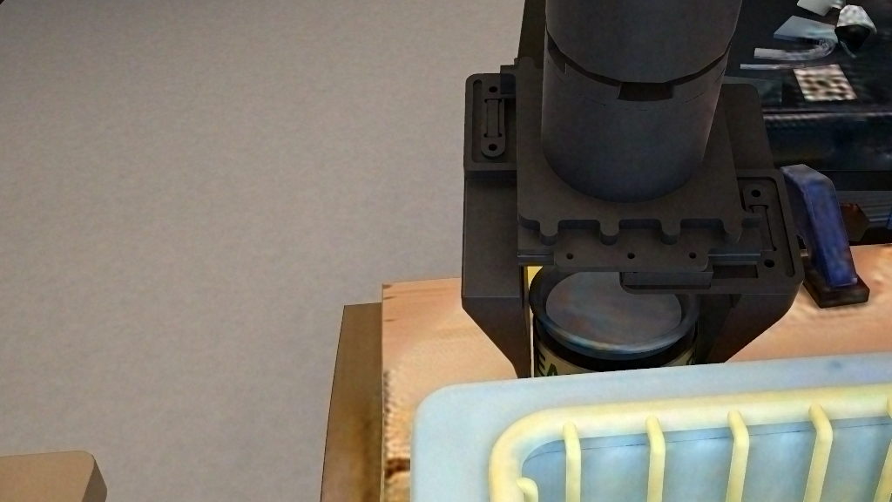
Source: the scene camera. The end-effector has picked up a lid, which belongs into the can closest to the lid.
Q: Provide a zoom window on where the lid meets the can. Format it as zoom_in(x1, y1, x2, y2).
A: zoom_in(440, 180, 750, 490)
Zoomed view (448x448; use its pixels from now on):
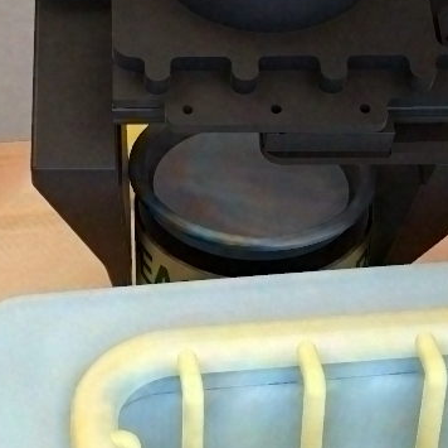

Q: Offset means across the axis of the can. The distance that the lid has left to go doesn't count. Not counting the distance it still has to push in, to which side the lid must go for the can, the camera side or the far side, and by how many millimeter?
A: To the camera side, 4.2 mm.

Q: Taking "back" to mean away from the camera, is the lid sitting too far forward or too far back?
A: too far back

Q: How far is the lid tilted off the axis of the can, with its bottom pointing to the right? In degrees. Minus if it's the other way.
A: -1
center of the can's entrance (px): (252, 201)
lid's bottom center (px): (249, 189)
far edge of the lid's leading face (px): (252, 126)
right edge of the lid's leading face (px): (358, 196)
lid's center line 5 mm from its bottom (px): (250, 175)
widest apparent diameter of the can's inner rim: 229 px
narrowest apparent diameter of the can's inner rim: 144 px
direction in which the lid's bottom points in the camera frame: [0.05, 0.81, 0.58]

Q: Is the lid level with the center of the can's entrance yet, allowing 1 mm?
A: yes
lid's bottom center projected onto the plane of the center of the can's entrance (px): (249, 191)
